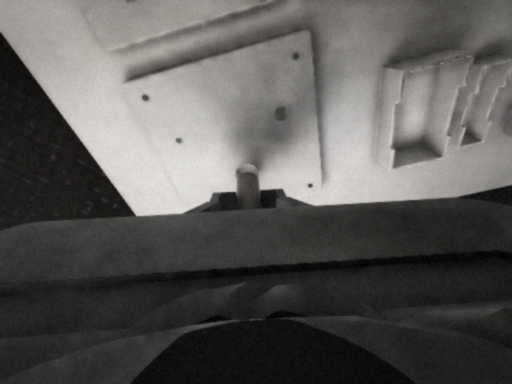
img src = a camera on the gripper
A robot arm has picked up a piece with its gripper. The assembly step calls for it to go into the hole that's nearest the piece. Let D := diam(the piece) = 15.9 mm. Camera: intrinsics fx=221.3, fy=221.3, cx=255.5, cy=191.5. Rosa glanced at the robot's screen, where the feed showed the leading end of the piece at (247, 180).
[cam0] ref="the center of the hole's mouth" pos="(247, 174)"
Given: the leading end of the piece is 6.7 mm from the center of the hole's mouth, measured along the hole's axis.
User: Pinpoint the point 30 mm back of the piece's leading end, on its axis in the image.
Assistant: (249, 208)
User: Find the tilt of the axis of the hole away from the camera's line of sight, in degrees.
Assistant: 30.2°
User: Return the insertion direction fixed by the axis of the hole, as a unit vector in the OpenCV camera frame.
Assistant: [-0.07, -0.57, 0.82]
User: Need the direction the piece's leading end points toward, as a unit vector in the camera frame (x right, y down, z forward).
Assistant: [-0.06, -0.60, 0.80]
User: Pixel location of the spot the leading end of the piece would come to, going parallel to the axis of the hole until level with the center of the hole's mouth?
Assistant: (247, 176)
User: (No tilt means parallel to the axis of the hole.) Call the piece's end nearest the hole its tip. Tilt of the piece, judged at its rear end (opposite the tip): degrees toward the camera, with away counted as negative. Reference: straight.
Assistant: -2.4°
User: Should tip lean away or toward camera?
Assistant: away
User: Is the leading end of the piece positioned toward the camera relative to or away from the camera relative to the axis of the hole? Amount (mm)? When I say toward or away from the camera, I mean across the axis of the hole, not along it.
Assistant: Away, 1.6 mm
